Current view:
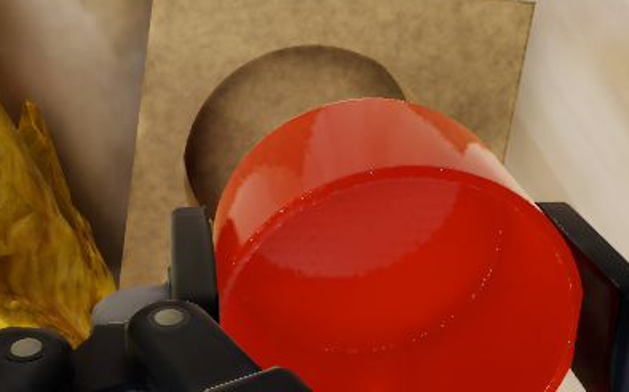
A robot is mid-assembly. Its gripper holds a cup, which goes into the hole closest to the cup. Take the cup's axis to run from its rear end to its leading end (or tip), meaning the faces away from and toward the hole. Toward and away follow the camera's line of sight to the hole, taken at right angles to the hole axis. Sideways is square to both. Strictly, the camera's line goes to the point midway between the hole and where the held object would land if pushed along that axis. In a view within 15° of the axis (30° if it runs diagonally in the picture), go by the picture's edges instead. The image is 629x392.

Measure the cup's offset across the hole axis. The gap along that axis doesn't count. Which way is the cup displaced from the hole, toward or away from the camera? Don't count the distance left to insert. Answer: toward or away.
away
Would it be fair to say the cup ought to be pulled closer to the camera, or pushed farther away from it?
pulled
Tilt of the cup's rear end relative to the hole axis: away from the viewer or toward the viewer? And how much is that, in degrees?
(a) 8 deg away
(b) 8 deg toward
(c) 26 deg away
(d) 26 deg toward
a
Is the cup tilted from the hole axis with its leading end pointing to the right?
yes
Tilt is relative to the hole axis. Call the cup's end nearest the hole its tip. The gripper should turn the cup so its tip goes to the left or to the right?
So the tip goes to the left.
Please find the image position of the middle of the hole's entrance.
(310, 170)
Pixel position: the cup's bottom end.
(361, 231)
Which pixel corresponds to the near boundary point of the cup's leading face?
(298, 111)
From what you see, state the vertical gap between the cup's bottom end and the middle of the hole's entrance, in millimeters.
36.5
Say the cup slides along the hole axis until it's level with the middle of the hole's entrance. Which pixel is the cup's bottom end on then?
(331, 177)
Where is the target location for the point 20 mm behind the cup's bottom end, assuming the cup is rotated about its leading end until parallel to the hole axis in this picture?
(383, 272)
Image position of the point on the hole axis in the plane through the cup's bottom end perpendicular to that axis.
(335, 223)
